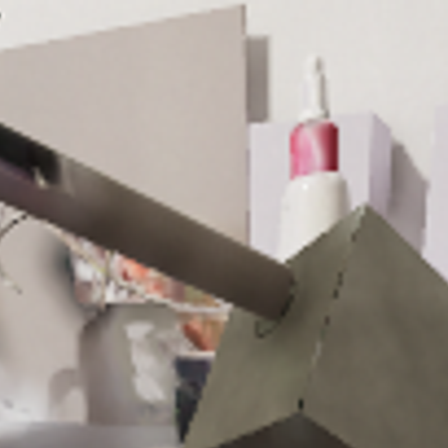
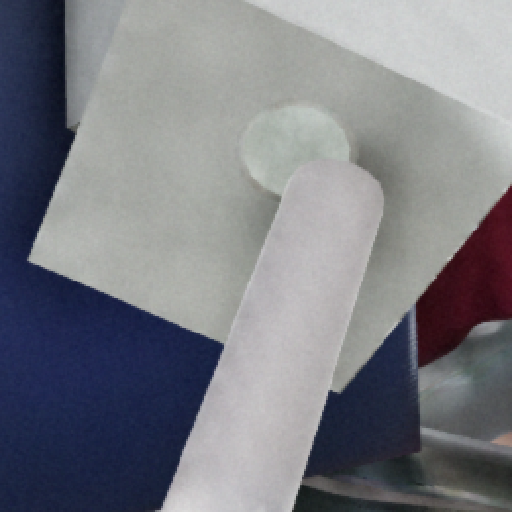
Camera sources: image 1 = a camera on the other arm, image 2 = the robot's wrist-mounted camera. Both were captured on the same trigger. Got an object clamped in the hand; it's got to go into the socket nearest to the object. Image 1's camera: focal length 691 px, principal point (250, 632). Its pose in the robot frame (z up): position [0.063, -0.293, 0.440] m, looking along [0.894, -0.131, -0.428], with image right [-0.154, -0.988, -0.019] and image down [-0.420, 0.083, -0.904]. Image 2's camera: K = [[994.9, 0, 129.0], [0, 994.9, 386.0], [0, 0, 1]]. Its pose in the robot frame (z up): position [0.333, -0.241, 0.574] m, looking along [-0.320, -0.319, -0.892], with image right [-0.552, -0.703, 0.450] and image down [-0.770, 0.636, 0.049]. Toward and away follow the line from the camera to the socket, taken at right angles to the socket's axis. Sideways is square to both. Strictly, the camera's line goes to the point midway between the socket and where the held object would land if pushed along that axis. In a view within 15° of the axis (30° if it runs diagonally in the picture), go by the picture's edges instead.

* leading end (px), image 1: (278, 293)
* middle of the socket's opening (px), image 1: (274, 308)
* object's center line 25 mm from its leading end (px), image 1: (202, 258)
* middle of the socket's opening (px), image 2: (296, 153)
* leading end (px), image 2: (335, 197)
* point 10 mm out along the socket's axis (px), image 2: (290, 188)
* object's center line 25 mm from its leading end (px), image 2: (296, 308)
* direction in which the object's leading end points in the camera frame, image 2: [0.34, -0.77, 0.54]
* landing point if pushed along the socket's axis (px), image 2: (336, 182)
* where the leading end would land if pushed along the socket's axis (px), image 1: (289, 302)
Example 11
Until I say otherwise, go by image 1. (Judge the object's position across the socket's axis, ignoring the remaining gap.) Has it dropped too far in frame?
No
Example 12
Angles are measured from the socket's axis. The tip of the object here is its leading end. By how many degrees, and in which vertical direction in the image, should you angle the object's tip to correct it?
11° down
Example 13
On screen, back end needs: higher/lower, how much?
Higher, 11°
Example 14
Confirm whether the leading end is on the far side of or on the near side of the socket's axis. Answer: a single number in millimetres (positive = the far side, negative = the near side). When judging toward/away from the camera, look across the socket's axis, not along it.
-7.6
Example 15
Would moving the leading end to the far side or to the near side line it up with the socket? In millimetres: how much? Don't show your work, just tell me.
7.6 mm to the far side
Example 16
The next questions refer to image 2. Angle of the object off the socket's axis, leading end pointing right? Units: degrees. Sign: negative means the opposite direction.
8
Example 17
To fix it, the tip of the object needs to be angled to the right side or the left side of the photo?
It needs to be angled to the left side.
